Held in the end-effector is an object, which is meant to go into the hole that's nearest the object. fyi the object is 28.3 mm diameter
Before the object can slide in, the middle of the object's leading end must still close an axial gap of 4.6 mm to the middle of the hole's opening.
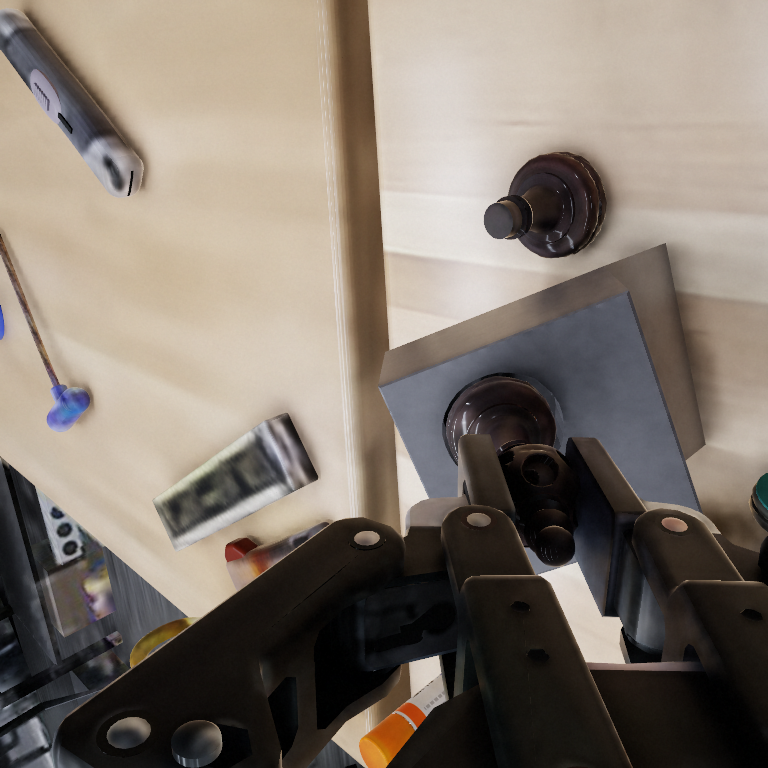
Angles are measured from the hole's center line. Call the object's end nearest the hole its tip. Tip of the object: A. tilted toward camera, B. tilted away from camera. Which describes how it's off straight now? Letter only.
B

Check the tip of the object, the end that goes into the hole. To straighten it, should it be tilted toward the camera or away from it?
Toward the camera

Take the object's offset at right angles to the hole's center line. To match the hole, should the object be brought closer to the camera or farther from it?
Farther

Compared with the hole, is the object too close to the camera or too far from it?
Too close

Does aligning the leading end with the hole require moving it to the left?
No

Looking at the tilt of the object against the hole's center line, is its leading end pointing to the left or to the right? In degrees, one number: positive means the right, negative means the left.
-6
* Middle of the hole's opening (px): (502, 429)
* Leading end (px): (498, 425)
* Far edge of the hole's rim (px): (514, 483)
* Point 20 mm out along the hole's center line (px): (509, 460)
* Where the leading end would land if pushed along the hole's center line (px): (496, 419)
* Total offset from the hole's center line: 3.5 mm
